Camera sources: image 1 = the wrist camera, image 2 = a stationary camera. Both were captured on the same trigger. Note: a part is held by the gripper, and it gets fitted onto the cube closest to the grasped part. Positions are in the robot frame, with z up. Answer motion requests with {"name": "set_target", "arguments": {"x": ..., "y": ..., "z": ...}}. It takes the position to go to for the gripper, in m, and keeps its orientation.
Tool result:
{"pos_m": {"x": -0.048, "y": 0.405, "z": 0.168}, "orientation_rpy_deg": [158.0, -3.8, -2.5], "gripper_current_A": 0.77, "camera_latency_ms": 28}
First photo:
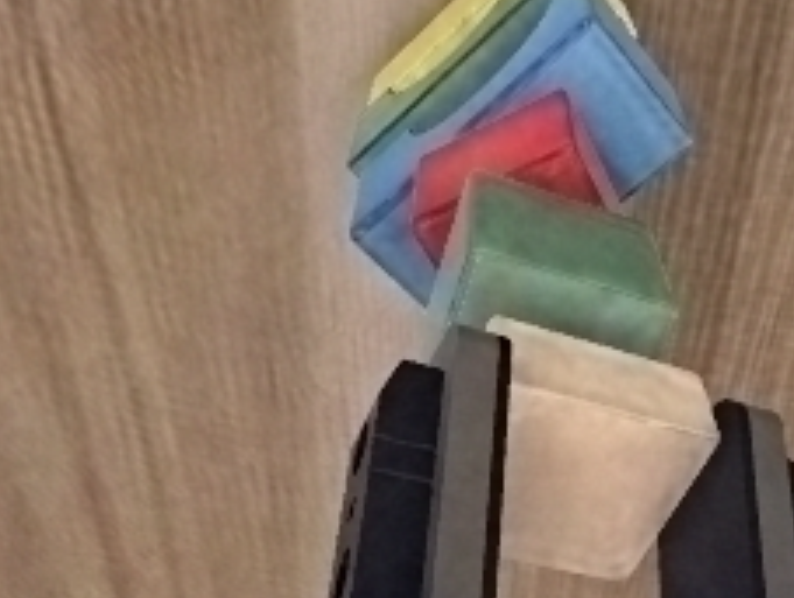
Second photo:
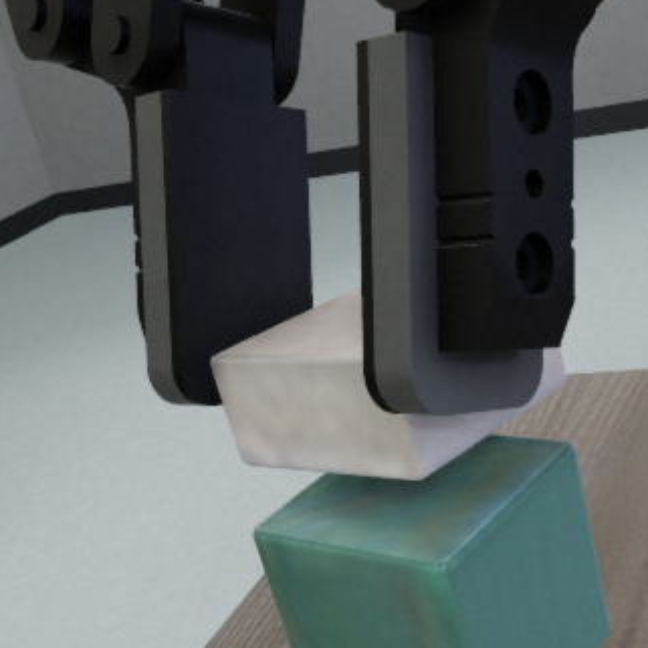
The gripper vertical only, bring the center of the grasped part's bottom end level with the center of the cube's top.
{"name": "set_target", "arguments": {"x": -0.048, "y": 0.405, "z": 0.163}}
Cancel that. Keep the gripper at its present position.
{"name": "set_target", "arguments": {"x": -0.048, "y": 0.405, "z": 0.168}}
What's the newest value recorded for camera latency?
28 ms
